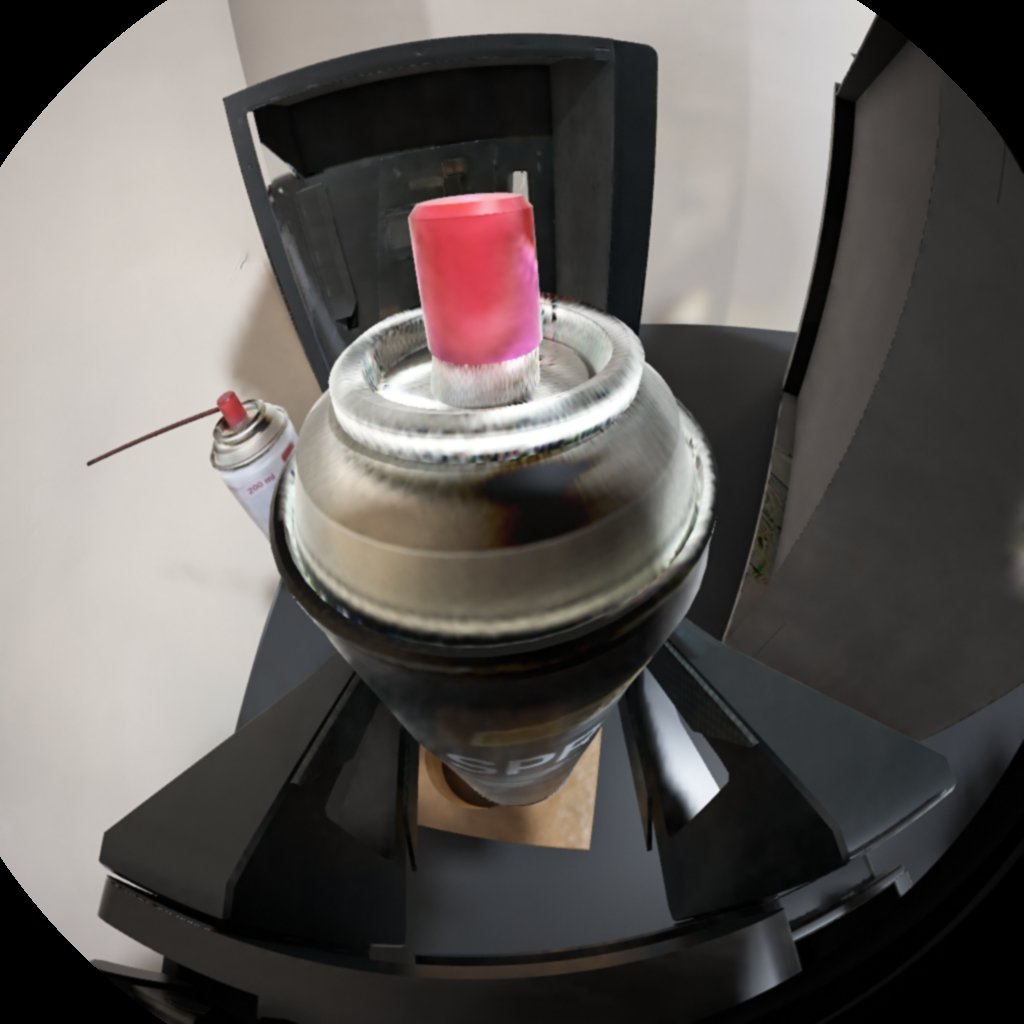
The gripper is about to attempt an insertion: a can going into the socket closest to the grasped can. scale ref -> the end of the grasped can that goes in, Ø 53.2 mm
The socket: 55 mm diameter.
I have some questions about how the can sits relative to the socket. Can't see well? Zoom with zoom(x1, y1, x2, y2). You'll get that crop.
zoom(230, 400, 740, 910)
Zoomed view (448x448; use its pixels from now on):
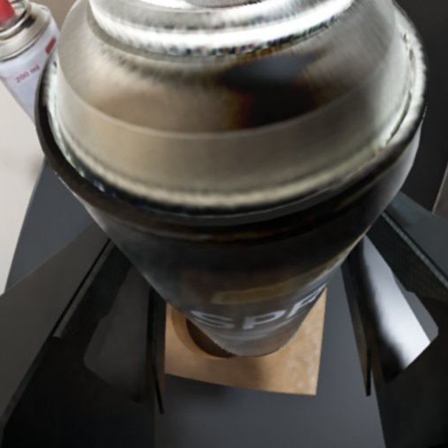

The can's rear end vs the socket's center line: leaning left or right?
Right

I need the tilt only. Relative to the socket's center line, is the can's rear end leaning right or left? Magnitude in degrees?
Right, 5 deg

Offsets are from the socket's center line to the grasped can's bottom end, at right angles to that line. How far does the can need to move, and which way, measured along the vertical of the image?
1.1 mm toward the bottom

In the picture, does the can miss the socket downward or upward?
It misses upward in the picture.

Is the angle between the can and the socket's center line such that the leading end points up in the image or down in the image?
Down

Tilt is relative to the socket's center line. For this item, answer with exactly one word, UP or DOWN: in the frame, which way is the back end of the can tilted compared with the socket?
UP
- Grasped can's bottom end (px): (252, 305)
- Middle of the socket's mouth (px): (216, 313)
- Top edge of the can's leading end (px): (251, 257)
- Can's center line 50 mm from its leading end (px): (250, 281)
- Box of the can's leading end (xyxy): [199, 257, 304, 357]
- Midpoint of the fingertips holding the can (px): (244, 185)
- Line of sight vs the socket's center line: 12 deg
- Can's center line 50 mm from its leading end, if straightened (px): (238, 290)
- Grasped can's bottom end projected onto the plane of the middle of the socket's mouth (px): (256, 311)
